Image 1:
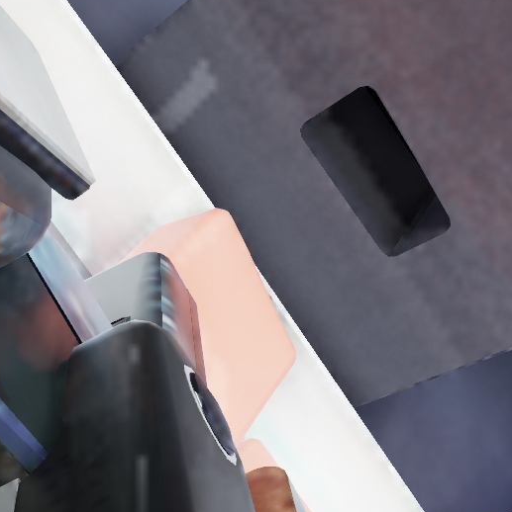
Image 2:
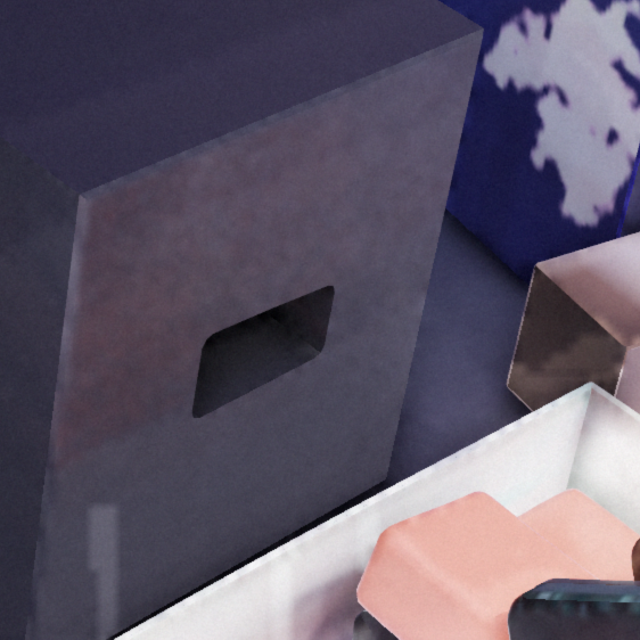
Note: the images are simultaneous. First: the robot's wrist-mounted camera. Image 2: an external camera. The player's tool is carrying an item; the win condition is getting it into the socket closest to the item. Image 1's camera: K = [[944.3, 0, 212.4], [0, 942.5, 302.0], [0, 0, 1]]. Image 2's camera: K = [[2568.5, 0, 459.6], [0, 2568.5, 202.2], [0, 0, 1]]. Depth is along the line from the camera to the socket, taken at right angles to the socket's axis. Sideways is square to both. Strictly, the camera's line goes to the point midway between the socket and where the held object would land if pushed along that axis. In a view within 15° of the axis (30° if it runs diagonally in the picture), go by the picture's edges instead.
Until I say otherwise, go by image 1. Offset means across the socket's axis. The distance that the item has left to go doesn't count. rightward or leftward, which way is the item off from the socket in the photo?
leftward
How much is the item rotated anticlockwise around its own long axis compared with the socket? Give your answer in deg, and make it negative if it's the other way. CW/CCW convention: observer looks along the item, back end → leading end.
-11
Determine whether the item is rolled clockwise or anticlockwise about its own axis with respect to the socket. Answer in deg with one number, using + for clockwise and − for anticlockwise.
11
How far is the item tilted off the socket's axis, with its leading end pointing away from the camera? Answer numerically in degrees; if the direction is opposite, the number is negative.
-4
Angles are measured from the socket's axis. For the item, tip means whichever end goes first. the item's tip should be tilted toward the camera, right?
no
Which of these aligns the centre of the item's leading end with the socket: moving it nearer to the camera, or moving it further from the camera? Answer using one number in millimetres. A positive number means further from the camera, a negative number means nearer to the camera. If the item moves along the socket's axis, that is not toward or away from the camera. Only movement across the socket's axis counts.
-7.4
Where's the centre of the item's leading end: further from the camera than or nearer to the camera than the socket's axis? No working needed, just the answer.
further
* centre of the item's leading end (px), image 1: (233, 288)
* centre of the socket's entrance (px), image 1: (378, 175)
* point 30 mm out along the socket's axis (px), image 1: (299, 274)
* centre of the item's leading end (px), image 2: (416, 537)
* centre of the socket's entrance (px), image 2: (265, 347)
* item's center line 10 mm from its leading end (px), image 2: (477, 585)
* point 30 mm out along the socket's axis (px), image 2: (436, 473)
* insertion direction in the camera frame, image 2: [-0.73, -0.48, 0.48]
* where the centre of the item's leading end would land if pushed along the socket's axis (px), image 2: (242, 405)
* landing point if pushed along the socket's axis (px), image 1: (323, 187)
